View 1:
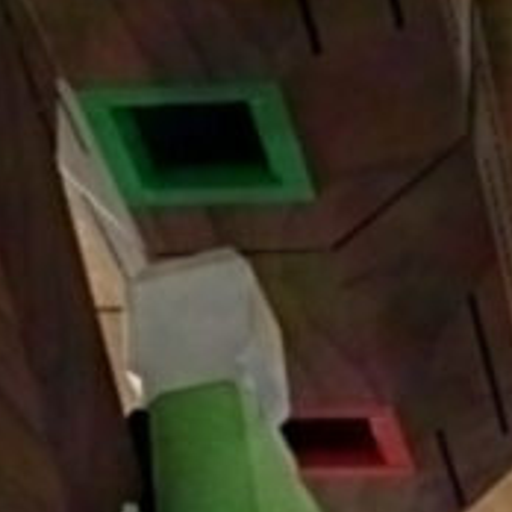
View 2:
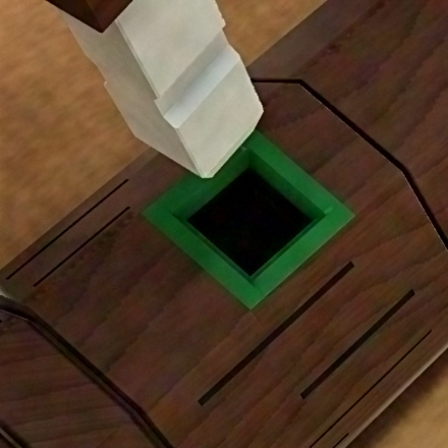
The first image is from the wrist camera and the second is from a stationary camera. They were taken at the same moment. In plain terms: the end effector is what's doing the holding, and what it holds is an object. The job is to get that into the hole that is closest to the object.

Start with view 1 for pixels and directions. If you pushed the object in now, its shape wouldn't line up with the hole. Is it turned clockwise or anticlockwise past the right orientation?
It's turned anticlockwise past it.
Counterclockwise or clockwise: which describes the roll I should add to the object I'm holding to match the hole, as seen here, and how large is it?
Clockwise, 5°.
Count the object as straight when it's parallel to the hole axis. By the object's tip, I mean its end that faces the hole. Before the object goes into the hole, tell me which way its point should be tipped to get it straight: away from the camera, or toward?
Toward
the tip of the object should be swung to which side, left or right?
right
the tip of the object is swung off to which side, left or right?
left
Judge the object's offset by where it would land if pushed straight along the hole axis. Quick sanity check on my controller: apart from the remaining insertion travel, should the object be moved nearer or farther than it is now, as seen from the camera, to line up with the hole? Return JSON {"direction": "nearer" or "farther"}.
{"direction": "farther"}
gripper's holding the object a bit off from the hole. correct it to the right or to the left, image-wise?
to the left
